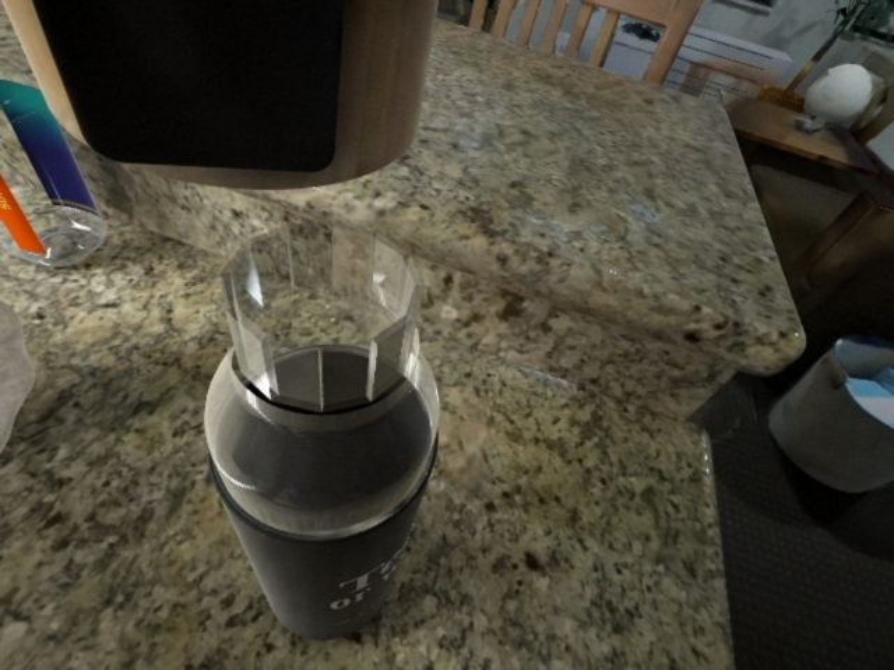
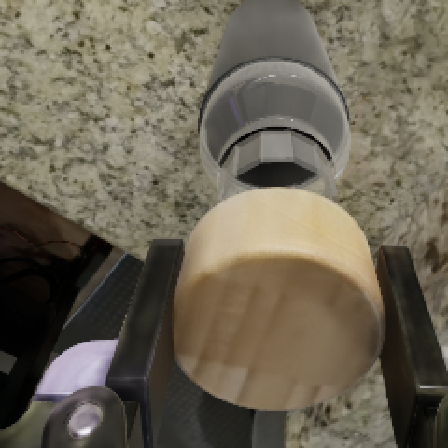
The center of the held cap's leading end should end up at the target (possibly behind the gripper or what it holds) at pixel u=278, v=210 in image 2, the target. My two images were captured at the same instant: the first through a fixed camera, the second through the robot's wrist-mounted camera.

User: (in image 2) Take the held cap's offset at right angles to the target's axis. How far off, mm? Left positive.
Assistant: 0.8 mm
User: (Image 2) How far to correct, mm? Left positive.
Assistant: -0.8 mm
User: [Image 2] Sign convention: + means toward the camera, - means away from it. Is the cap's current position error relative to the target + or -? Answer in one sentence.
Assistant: The error is +.
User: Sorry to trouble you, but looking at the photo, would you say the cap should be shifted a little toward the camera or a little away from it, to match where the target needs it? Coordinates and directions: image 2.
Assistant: away
